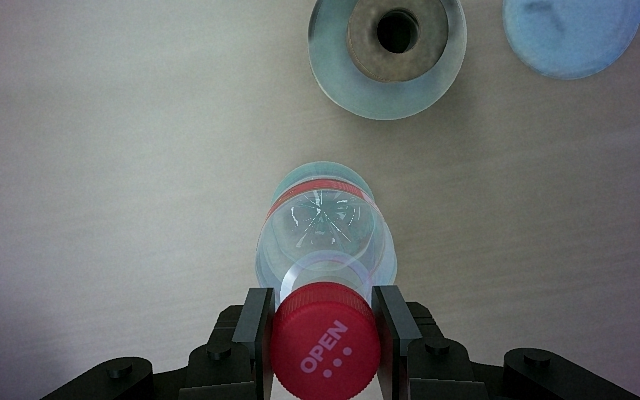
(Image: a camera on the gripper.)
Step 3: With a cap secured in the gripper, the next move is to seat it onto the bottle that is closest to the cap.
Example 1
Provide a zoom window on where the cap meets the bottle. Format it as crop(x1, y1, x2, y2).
crop(250, 180, 470, 400)
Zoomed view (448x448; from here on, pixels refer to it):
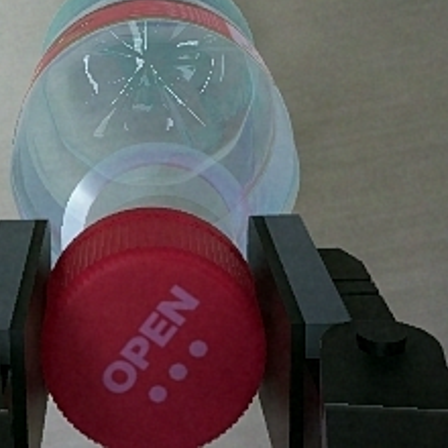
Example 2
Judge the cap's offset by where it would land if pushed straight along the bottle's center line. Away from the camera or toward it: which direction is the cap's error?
Toward the camera.
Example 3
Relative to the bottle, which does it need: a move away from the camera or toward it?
away
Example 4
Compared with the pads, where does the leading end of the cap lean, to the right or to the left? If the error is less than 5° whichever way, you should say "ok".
ok
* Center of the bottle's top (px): (158, 237)
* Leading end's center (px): (151, 307)
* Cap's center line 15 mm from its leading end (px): (153, 358)
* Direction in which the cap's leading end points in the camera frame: [-0.02, -0.18, 0.98]
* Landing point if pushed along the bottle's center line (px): (148, 224)
